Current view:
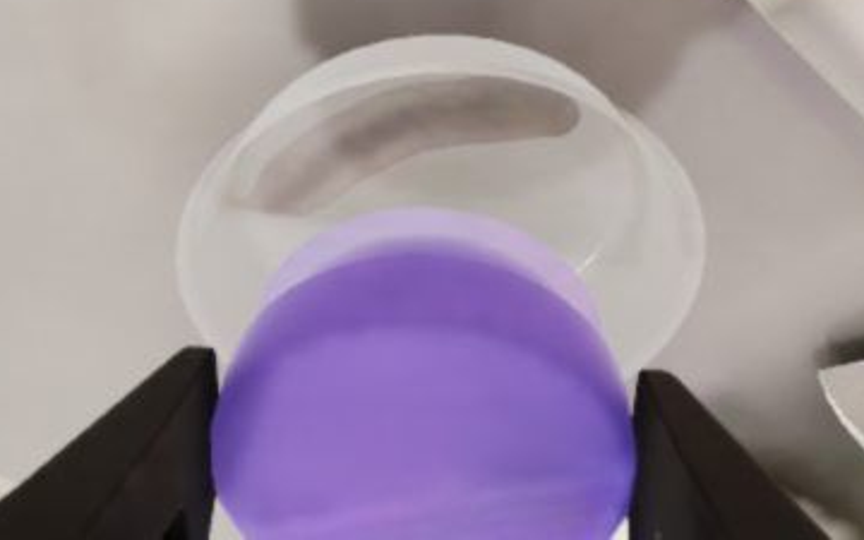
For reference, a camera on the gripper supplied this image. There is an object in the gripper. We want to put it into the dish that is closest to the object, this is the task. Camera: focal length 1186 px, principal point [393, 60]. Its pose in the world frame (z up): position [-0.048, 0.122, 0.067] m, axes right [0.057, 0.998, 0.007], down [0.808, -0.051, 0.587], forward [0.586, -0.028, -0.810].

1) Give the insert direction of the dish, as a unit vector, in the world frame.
[0.00, 0.00, -1.00]
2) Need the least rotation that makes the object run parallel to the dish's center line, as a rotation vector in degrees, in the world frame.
[-3, 8, 0]
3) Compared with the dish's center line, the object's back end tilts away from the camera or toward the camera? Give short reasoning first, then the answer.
Leading end at [426, 349]
10 mm back along its center line: [423, 417]
If it were straight, that would be at [429, 426]
The difference has a component of 8.9 px toward the camera
At about 6.28 px/mm, that's 8.9 / 6.28 = 1.4 mm
Its back end leans asin(1.4 / 10) = 8° that way, so its leading end points away from the camera
Final answer: toward
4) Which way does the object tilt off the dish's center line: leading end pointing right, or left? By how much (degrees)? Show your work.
Leading end at [426, 349]
10 mm back along its center line: [423, 417]
If it were straight, that would be at [429, 426]
The difference has a component of 6.1 px left
At about 9.96 px/mm, that's 6.1 / 9.96 = 0.6 mm
Its back end leans asin(0.6 / 10) = 3° that way, so its leading end points right
Final answer: right, 3°
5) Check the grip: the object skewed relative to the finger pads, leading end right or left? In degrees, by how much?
0°
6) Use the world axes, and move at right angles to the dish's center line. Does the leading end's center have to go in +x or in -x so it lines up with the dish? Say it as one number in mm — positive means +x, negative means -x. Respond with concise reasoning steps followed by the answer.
Move right ≈ 1.8 mm, along [0.01, 1.00, 0.00]
Move away from the camera ≈ -0.7 mm, along [1.00, -0.01, 0.00]
x: 1.8 × 0.01 + -0.7 × 1.0 = -0.7 mm
Final answer: -0.7
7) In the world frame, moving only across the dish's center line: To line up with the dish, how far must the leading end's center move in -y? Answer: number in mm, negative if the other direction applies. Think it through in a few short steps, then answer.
Move right ≈ 1.8 mm, along [0.01, 1.00, 0.00]
Move away from the camera ≈ -0.7 mm, along [1.00, -0.01, 0.00]
y: 1.8 × 1.0 + -0.7 × -0.01 = 1.8 mm
Final answer: -1.8
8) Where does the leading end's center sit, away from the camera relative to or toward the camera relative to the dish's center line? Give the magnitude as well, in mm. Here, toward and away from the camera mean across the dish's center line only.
away, 0.7 mm
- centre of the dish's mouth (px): [440, 272]
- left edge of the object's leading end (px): [254, 348]
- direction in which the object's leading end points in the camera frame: [0.06, -0.47, 0.88]
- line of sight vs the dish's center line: 46°
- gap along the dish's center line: 10.5 mm
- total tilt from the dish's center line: 9°
